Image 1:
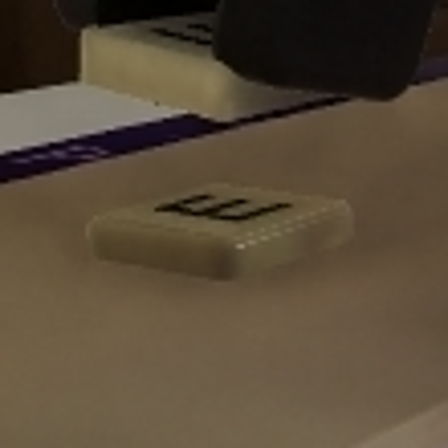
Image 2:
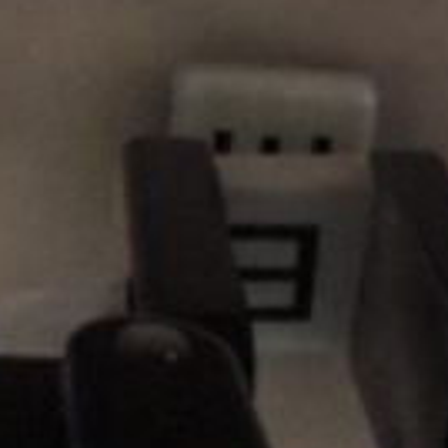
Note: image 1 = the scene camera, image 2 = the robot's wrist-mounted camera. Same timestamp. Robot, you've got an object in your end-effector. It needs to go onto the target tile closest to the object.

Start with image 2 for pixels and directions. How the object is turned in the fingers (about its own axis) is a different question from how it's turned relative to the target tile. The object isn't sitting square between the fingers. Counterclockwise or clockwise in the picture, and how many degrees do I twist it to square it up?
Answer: Clockwise, 3°
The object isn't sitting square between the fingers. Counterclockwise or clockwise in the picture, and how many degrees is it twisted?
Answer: Counterclockwise, 3°
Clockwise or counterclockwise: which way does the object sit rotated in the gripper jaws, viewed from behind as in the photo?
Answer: Counterclockwise
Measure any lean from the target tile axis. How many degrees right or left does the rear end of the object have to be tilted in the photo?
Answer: 8° left.
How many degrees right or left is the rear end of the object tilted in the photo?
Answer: 8° right.
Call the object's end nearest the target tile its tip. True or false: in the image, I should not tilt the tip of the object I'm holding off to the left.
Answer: True
